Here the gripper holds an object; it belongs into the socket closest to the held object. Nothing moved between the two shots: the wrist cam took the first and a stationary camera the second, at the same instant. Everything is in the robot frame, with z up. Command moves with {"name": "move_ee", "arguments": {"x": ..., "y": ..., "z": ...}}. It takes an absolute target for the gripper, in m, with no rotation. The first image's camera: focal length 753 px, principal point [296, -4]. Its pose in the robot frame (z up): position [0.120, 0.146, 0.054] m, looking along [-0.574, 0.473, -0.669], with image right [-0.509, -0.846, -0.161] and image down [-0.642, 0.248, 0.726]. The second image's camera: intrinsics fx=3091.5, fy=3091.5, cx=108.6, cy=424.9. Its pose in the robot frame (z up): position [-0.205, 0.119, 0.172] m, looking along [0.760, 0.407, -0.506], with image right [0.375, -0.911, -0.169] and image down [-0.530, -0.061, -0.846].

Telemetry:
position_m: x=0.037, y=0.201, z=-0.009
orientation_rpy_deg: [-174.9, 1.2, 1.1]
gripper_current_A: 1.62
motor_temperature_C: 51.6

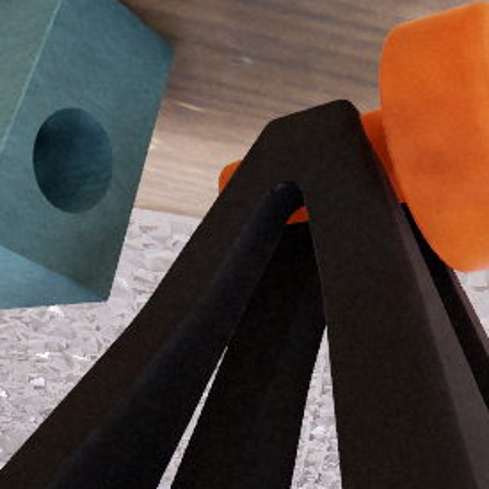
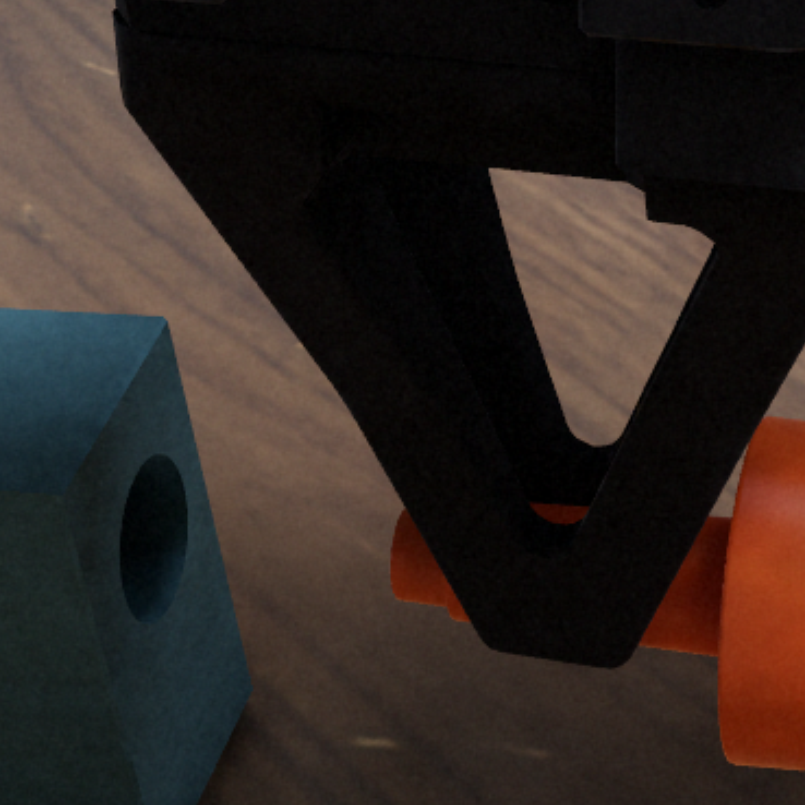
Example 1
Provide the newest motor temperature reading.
51.6 C

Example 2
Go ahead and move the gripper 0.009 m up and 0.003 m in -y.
{"name": "move_ee", "arguments": {"x": 0.037, "y": 0.198, "z": 0.000}}

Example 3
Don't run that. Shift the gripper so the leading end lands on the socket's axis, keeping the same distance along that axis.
{"name": "move_ee", "arguments": {"x": 0.045, "y": 0.201, "z": -0.016}}
